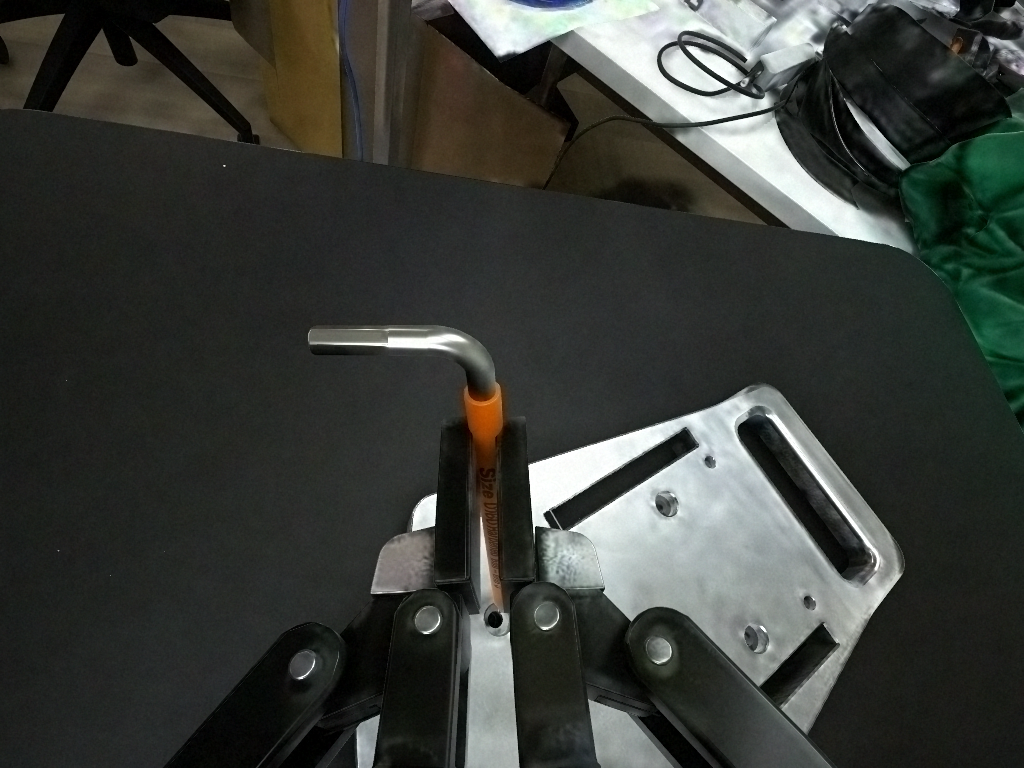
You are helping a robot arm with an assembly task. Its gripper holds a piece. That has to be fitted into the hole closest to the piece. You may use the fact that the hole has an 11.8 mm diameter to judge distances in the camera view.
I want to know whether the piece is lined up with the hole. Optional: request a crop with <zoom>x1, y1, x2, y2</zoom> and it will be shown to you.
<zoom>450, 560, 550, 660</zoom>
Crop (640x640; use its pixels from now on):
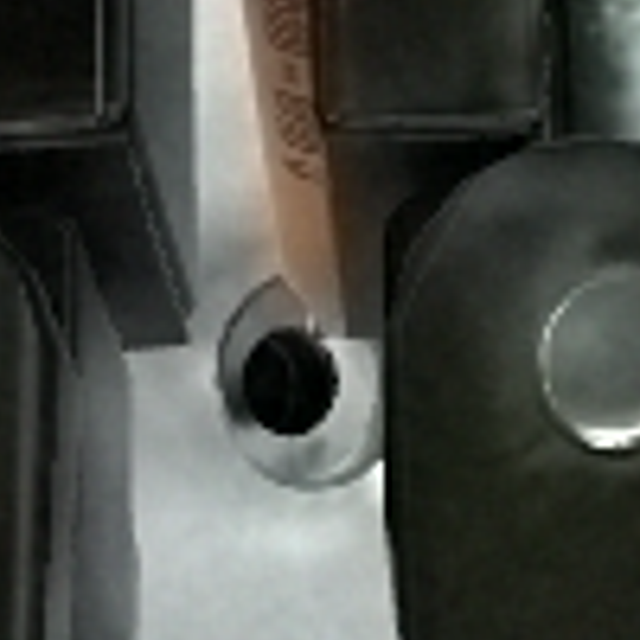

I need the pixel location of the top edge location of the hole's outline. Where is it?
[314, 277]

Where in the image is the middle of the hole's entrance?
[313, 377]

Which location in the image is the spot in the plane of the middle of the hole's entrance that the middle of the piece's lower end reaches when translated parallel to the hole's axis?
[334, 308]

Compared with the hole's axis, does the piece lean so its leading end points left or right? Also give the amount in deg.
Unclear from this view: somewhere between 36 degrees left and 33 degrees right. I'd look again from closer, or from another side.

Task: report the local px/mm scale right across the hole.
15.1

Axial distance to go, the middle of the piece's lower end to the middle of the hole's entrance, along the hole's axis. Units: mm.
Can't tell exactly from nearly end-on: probably 0 to 14 mm. A side view would help.

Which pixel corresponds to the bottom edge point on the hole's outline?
[312, 480]

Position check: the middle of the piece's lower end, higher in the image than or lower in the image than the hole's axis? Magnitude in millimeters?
4.1 mm higher

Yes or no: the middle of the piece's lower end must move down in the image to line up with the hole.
yes

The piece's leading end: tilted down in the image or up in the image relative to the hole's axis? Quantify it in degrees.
Can't tell exactly from this view: probably between 32 degrees up and 38 degrees down. A closer look or another angle would help.

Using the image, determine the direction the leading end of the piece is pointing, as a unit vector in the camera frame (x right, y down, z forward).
[0.02, 0.64, 0.77]

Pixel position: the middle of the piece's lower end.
[345, 305]

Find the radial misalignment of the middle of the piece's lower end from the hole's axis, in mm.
4.3
